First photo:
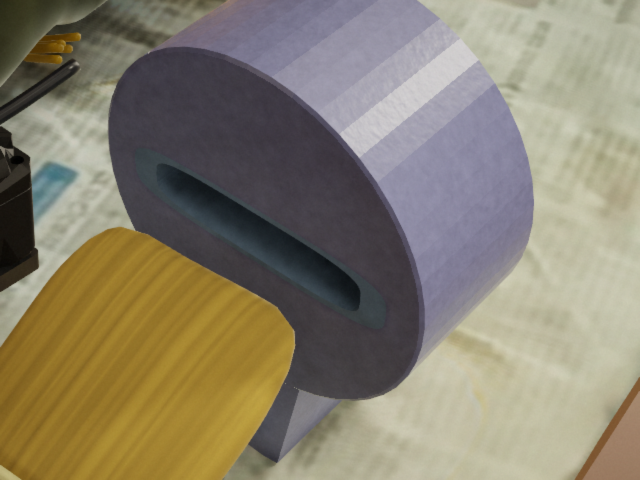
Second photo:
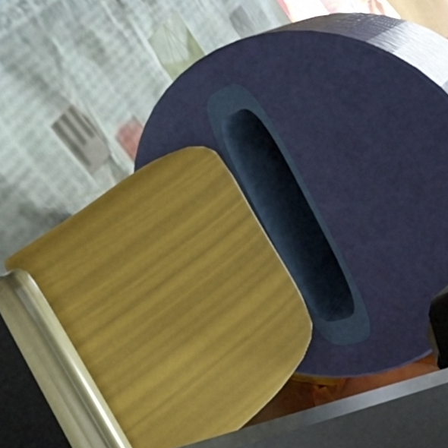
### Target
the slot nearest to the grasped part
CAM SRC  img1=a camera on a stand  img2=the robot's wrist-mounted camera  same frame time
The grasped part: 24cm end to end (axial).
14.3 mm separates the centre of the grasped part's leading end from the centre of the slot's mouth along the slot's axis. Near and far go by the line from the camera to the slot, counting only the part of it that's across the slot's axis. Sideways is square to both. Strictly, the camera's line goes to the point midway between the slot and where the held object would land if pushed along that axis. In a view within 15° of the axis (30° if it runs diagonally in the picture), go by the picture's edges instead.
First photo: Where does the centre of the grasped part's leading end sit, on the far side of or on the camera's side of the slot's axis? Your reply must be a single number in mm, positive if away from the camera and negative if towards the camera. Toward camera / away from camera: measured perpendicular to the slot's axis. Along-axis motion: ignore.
0.2
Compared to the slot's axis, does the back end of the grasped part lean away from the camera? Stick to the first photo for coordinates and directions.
yes
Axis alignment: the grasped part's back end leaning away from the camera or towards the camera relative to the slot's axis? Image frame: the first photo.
away
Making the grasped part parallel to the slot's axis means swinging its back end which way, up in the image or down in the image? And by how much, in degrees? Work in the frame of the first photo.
up, 14°
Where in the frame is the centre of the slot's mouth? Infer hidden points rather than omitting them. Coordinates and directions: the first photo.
(254, 235)
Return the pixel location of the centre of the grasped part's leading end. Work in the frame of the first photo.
(211, 269)
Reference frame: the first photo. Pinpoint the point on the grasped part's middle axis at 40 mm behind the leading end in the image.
(99, 417)
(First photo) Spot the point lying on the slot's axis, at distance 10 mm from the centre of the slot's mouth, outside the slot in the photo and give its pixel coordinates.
(224, 259)
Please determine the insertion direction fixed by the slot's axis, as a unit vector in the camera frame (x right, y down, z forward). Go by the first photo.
[0.63, -0.53, 0.57]
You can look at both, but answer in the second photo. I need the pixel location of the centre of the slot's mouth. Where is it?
(286, 216)
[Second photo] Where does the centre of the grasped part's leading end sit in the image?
(265, 235)
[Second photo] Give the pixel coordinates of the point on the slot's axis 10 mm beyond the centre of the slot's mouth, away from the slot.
(272, 229)
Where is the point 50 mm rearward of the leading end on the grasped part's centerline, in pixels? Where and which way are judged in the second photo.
(113, 349)
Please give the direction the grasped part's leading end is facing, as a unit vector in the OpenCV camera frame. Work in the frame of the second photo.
[0.77, -0.46, 0.43]
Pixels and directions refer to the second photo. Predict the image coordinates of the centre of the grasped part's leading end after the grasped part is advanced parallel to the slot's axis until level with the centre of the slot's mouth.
(286, 216)
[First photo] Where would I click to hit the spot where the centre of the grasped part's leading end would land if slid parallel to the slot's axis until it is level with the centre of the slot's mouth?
(253, 235)
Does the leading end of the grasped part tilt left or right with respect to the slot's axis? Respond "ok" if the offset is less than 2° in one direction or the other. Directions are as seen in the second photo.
right
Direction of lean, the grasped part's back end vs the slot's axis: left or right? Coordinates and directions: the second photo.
left
